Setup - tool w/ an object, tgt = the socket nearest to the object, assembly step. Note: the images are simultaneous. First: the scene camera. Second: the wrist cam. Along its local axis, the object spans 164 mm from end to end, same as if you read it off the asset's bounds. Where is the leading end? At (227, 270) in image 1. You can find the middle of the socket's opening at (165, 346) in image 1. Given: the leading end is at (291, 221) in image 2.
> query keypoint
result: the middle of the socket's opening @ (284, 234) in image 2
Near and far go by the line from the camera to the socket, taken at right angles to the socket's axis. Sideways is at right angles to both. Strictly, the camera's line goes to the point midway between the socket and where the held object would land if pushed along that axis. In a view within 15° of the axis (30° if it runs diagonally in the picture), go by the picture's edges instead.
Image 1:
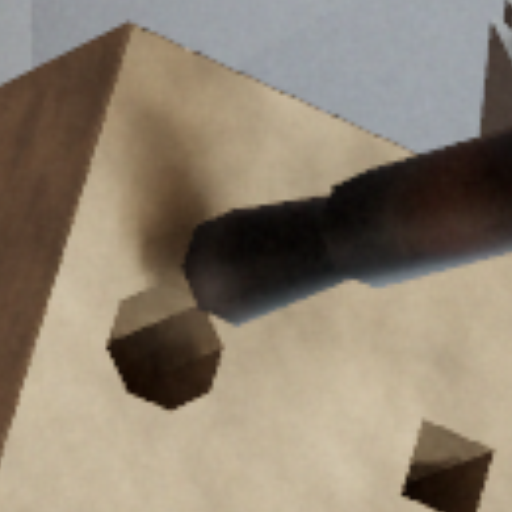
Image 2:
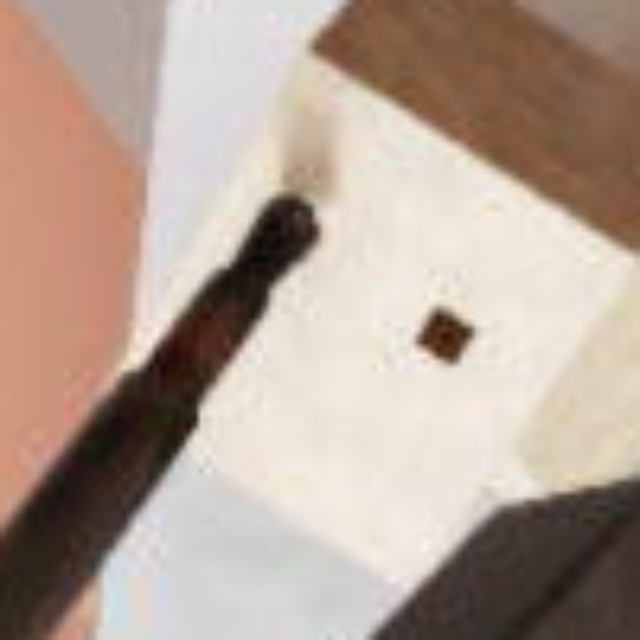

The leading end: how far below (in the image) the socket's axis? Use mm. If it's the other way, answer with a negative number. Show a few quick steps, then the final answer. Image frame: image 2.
Leading end at (291, 221), socket at (284, 234)
Gap along the axis ≈ 5.8 mm
Pushed straight in, it lands at (303, 205)
Its miss has a component of 31.3 px up in the image
Scale that way ≈ 9.23 px/mm
Offset = 31.3 / 9.23 = 3.4 mm
So: -3.4

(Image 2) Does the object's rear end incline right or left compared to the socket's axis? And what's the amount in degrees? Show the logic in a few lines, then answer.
Leading end at (291, 221)
50 mm back along its center line: (143, 423)
If it were straight, that would be at (162, 388)
The difference has a component of 18.6 px left
At about 10.95 px/mm, that's 18.6 / 10.95 = 1.7 mm
Its rear end leans asin(1.7 / 50) = 2° that way, so its leading end points right
So: left, 2°

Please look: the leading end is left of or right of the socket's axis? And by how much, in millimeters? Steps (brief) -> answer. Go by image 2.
Leading end at (291, 221), socket at (284, 234)
Gap along the axis ≈ 5.8 mm
Pushed straight in, it lands at (303, 205)
Its miss has a component of 18.3 px right
Scale that way ≈ 9.37 px/mm
Offset = 18.3 / 9.37 = 2.0 mm
So: right, 2.0 mm

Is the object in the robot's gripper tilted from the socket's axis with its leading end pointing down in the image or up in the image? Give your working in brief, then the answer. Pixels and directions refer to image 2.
Leading end at (291, 221)
50 mm back along its center line: (143, 423)
If it were straight, that would be at (162, 388)
The difference has a component of 38.1 px down in the image
At about 10.58 px/mm, that's 38.1 / 10.58 = 3.6 mm
Its rear end leans asin(3.6 / 50) = 4° that way, so its leading end points up in the image
So: up
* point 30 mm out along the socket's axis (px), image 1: (394, 249)
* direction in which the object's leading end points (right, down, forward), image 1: [-0.39, 0.09, 0.92]
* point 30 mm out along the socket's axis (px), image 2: (212, 327)
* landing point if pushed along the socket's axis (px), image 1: (184, 288)
